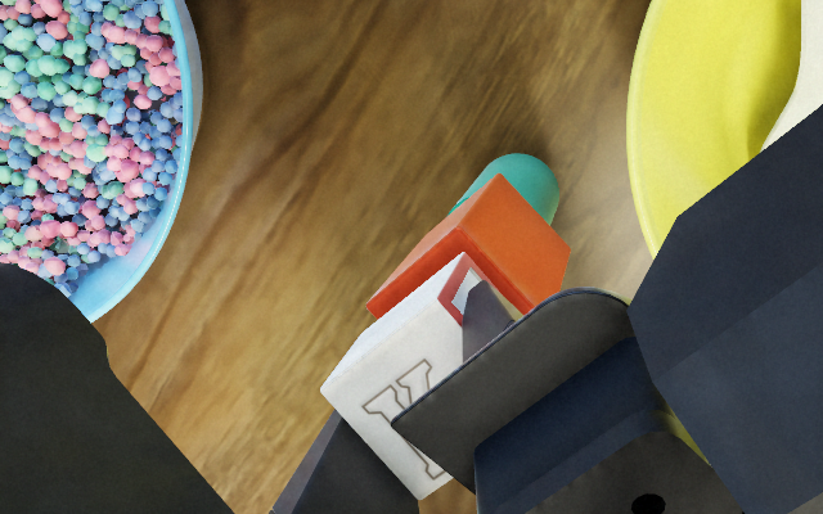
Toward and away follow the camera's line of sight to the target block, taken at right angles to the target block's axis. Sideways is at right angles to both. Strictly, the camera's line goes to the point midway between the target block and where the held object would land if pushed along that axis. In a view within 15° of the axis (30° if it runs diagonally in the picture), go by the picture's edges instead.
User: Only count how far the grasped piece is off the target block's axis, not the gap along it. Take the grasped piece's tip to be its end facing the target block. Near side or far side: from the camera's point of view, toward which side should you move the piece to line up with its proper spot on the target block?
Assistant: Near side
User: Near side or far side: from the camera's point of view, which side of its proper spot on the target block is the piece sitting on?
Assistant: Far side
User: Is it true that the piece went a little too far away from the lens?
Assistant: Yes
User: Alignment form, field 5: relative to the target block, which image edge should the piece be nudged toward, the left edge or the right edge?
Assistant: Left edge
